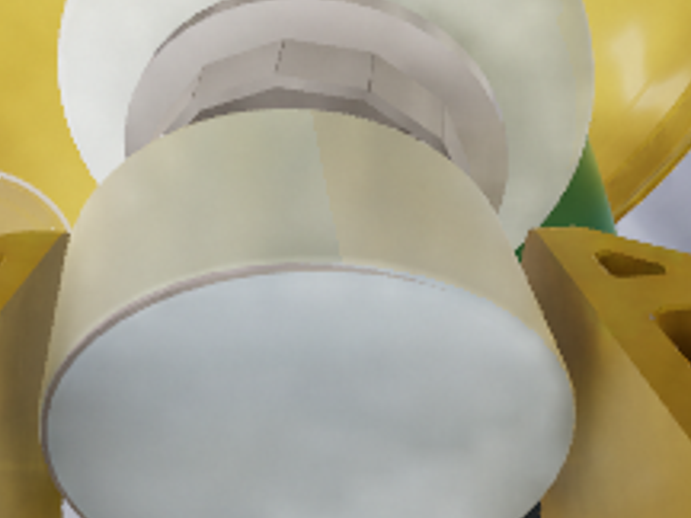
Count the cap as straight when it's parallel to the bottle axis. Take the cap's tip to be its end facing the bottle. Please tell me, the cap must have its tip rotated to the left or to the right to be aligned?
To the right.
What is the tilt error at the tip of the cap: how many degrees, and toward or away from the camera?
6° away from the camera
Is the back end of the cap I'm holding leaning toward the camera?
Yes.
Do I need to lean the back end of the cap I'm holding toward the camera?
No.
